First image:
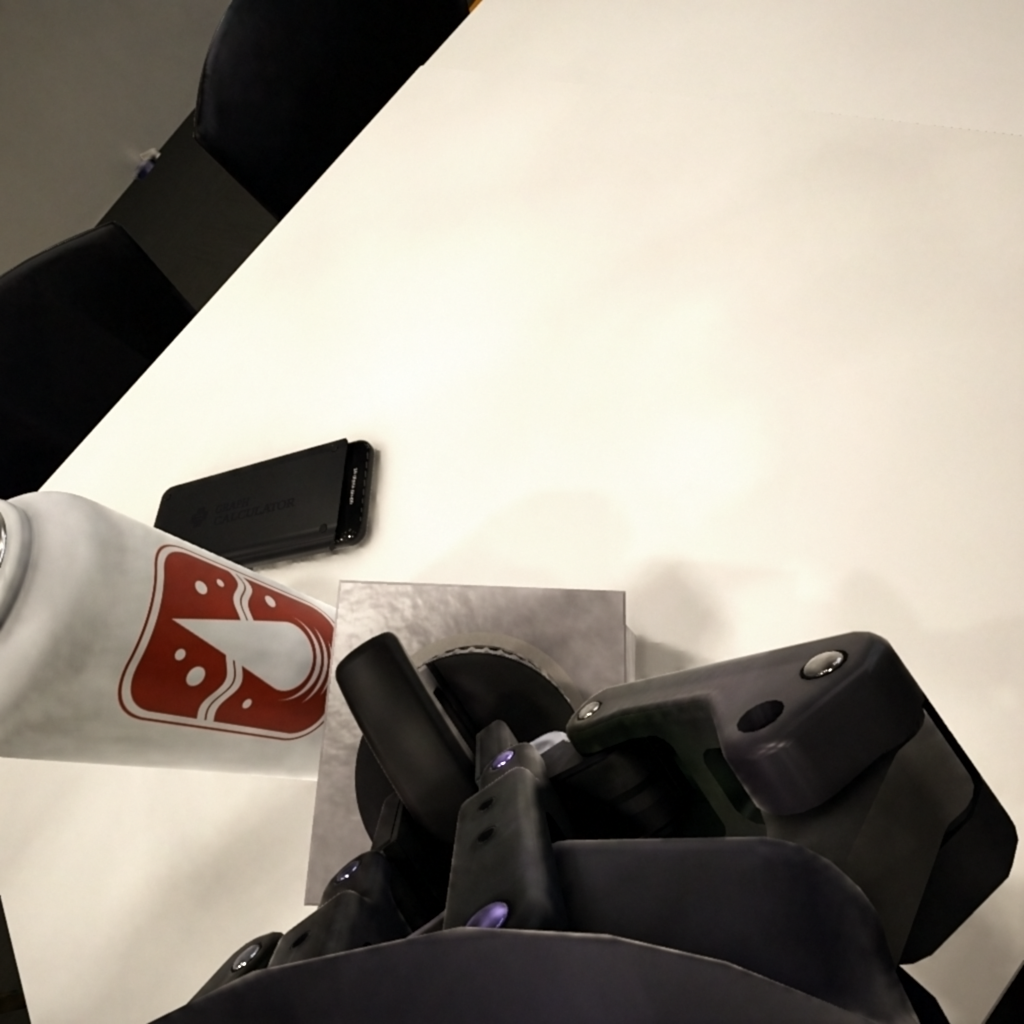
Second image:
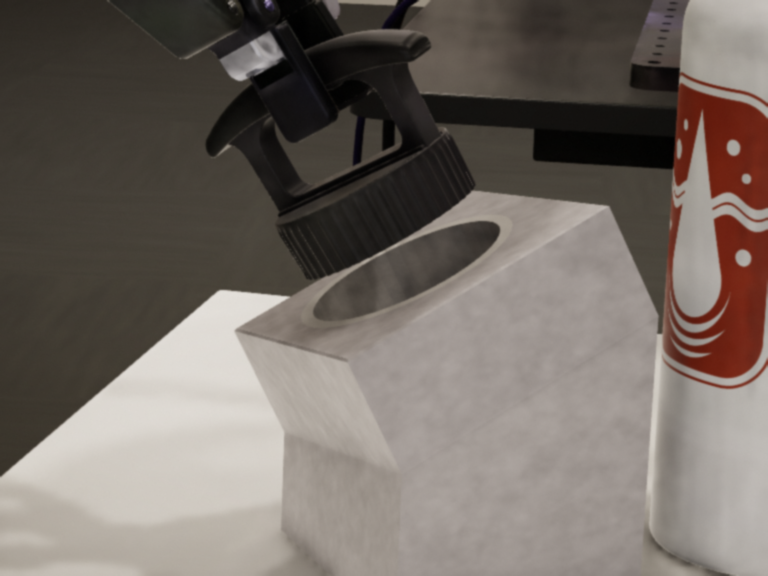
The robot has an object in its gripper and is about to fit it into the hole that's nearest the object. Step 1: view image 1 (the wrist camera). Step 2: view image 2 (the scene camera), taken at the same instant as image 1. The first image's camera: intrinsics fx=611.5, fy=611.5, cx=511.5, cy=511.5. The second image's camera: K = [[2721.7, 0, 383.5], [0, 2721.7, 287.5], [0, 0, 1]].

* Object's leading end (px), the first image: [474, 753]
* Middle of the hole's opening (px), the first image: [478, 750]
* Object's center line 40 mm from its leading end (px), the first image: [472, 792]
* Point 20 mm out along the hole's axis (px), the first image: [476, 758]
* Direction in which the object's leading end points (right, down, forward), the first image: [-0.05, 0.13, 0.99]
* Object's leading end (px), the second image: [391, 231]
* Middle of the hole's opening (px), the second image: [406, 270]
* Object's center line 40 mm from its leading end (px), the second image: [334, 131]
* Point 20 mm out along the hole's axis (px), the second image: [382, 220]
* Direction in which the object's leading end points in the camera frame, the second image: [0.49, 0.86, 0.15]
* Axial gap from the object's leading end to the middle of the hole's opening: 15 mm
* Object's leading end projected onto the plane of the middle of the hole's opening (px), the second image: [409, 269]
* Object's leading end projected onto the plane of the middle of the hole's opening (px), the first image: [476, 747]
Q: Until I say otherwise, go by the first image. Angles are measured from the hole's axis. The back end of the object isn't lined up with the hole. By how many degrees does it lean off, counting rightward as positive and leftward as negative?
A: +2°
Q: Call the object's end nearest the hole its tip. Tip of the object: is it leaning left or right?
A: Left.
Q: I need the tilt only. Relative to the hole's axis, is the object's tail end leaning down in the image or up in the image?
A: Down
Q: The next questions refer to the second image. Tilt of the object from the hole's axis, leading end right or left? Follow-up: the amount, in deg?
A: Right, 4°
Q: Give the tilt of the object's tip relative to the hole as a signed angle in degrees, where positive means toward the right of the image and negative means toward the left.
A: +4°
